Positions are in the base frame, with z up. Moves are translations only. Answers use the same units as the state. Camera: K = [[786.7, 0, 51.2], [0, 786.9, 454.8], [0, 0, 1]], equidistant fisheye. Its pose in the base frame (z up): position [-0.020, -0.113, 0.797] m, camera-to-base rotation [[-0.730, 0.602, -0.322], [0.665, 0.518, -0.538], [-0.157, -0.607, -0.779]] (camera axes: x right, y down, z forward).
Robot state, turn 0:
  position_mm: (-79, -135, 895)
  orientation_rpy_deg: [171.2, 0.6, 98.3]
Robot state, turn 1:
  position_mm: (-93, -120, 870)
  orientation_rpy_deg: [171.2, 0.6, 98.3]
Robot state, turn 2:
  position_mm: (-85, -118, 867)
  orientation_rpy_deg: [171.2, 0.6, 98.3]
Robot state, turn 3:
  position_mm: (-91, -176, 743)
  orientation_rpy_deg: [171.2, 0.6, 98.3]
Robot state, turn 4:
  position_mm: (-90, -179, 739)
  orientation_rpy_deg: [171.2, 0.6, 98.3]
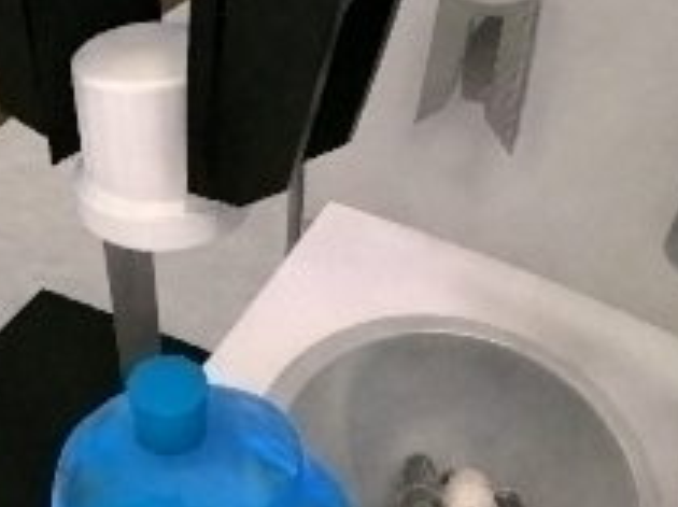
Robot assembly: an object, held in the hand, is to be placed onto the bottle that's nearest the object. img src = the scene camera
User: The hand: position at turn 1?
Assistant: (-93, -120, 870)
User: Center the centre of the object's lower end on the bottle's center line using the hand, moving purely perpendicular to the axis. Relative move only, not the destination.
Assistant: (-2, -5, 0)
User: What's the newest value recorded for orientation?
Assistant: [171.2, 0.6, 98.3]
